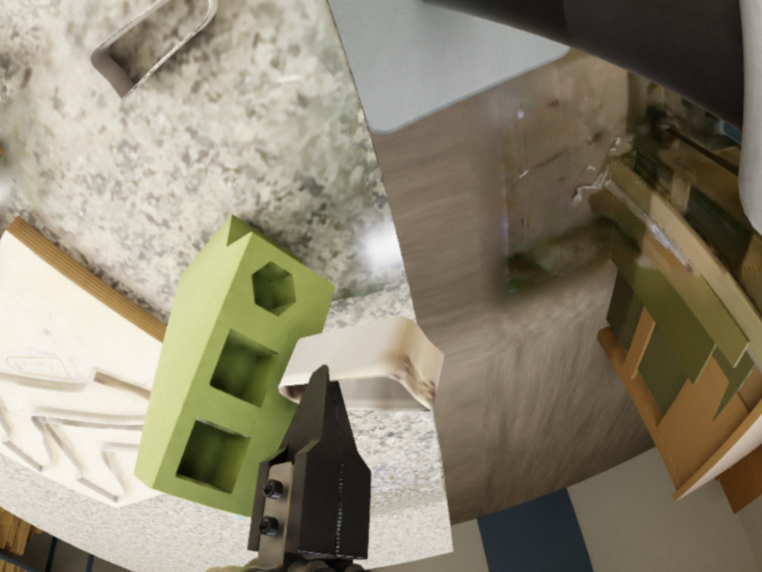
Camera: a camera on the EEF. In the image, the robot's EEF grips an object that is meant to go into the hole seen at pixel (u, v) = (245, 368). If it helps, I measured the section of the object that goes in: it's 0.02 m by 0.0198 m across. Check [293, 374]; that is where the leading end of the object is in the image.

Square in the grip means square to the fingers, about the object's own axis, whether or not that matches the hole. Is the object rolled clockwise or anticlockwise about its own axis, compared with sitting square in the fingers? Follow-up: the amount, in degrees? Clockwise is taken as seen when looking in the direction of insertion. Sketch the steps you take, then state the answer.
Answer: Across its leading end, its midline runs from [284, 397] to [302, 352]
Square in the fingers, that would run from [286, 398] to [300, 350]
So it's rolled about 7° clockwise
Final answer: 7° clockwise
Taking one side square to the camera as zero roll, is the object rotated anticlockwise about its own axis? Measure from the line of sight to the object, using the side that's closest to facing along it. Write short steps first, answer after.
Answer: Across its leading end, its midline runs from [284, 397] to [302, 352]
Square to the camera, that would run from [294, 399] to [292, 348]
So it's rolled about 32° clockwise
Final answer: No
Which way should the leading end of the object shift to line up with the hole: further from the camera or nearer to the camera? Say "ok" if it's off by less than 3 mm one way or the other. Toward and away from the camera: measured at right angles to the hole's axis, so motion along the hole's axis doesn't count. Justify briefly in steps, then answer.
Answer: Leading end at [293, 374], hole at [245, 368]
Gap along the axis ≈ 9.1 mm
Pushed straight in, it lands at [280, 375]
Its miss has a component of 34.3 px further from the camera
Scale that way ≈ 2.21 px/mm
Offset = 34.3 / 2.21 = 15.5 mm
Final answer: Nearer
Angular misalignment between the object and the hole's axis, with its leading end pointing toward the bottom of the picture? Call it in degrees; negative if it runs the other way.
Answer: 0
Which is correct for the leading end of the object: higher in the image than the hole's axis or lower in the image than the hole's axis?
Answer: Lower
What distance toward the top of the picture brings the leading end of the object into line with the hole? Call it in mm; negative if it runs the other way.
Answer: 3.3
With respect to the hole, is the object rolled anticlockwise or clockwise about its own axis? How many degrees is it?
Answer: 7° clockwise
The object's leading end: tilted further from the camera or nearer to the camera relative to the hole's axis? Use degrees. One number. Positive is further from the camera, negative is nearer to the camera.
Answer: -7
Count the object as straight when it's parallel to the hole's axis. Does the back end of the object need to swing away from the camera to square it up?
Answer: No
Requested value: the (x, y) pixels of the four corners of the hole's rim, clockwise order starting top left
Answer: [230, 327], [279, 353], [261, 408], [208, 385]
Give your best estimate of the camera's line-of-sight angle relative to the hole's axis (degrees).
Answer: 29
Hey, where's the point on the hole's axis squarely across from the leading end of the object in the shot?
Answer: [257, 367]
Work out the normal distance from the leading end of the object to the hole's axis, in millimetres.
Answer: 15.8
